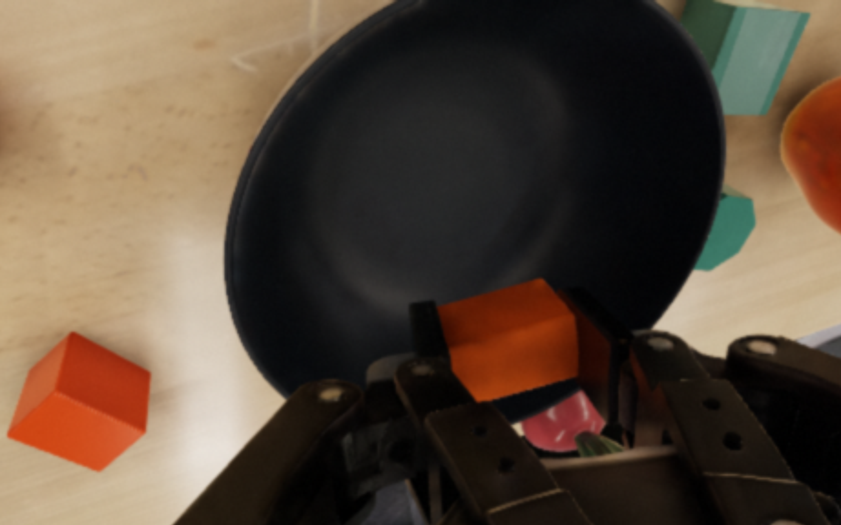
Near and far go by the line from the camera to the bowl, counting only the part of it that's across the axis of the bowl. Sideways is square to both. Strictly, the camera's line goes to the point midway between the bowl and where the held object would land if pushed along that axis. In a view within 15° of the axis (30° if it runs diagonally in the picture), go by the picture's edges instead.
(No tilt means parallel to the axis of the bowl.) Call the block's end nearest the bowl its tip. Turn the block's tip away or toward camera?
toward
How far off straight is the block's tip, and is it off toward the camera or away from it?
20°, away from the camera
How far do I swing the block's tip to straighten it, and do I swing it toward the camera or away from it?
20°, toward the camera
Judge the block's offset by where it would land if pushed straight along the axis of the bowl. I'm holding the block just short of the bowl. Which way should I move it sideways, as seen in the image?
Right.
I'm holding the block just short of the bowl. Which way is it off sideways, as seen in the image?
Left.
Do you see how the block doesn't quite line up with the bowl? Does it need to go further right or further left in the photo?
It needs to go further right.
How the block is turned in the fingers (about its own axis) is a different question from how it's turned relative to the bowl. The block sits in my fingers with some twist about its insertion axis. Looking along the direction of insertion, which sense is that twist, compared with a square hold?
Counterclockwise
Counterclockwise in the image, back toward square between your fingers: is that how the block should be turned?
No
